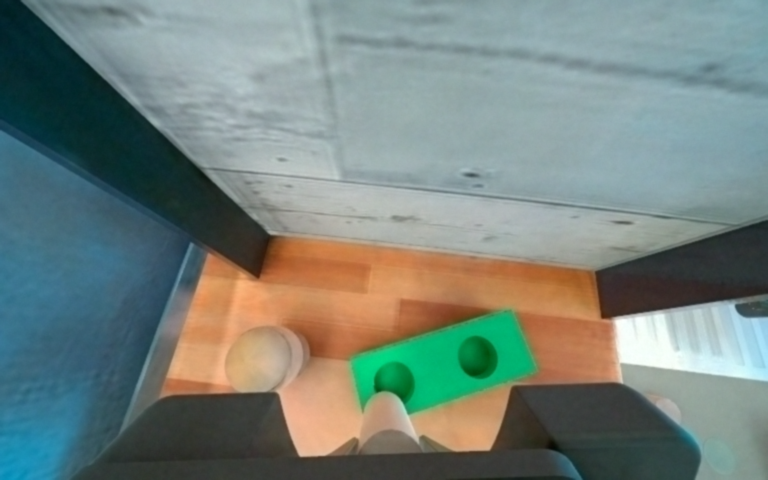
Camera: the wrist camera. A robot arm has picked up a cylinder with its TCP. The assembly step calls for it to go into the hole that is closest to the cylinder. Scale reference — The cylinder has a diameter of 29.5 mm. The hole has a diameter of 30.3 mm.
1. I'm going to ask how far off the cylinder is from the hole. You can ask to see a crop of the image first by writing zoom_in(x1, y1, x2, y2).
zoom_in(280, 270, 490, 480)
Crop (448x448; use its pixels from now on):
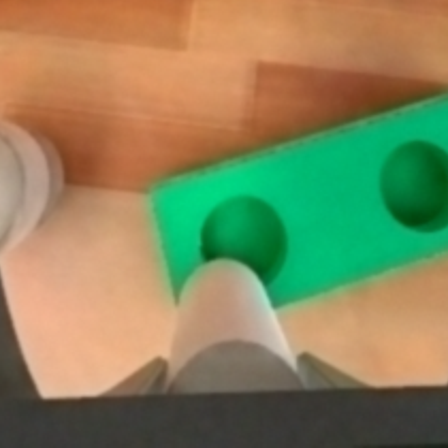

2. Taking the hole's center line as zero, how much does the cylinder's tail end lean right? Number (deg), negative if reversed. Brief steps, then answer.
Leading end at (223, 309)
50 mm back along its center line: (228, 360)
If it were straight, that would be at (226, 364)
The difference has a component of 2.2 px right
At about 4.0 px/mm, that's 2.2 / 4.0 = 0.6 mm
Its tail end leans asin(0.6 / 50) = 1° that way, so its leading end points left
Answer: 1

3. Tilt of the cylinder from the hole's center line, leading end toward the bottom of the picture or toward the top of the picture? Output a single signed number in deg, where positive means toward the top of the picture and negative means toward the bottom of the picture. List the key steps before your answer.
Leading end at (223, 309)
50 mm back along its center line: (228, 360)
If it were straight, that would be at (226, 364)
The difference has a component of 3.8 px toward the top of the picture
At about 4.72 px/mm, that's 3.8 / 4.72 = 0.8 mm
Its tail end leans asin(0.8 / 50) = 1° that way, so its leading end points toward the bottom of the picture
Answer: -1

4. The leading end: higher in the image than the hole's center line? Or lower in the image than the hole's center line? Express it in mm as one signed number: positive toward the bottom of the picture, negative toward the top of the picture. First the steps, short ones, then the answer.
Leading end at (223, 309), hole at (243, 242)
Gap along the axis ≈ 2.5 mm
Pushed straight in, it lands at (223, 307)
Its miss has a component of 64.3 px toward the bottom of the picture
Scale that way ≈ 3.34 px/mm
Offset = 64.3 / 3.34 = 19.3 mm
Answer: 19.3
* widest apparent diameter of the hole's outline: 98 px
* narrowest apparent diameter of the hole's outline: 88 px
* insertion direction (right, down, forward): [-0.01, 0.32, 0.95]
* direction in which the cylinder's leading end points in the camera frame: [-0.03, 0.34, 0.94]
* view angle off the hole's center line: 9°
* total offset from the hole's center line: 20.5 mm
